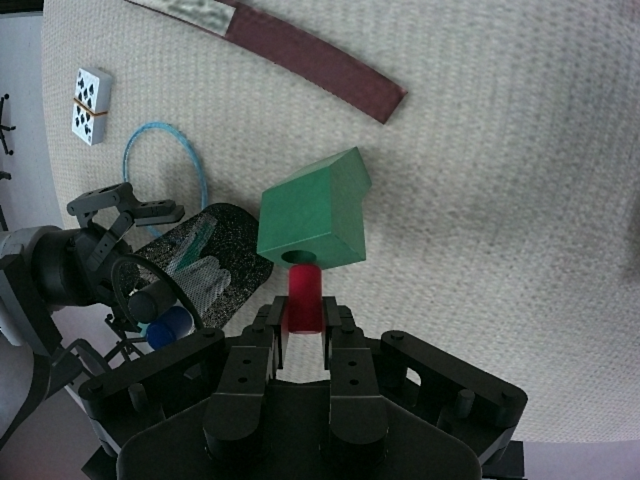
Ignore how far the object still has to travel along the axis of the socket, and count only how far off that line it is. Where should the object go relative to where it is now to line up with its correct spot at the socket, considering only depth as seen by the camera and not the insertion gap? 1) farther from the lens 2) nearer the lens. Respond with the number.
2
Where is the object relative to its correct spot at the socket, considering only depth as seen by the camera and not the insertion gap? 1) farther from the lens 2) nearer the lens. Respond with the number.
1
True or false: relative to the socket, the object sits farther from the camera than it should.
True
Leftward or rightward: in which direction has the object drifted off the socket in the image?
Rightward
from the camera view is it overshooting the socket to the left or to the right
to the right
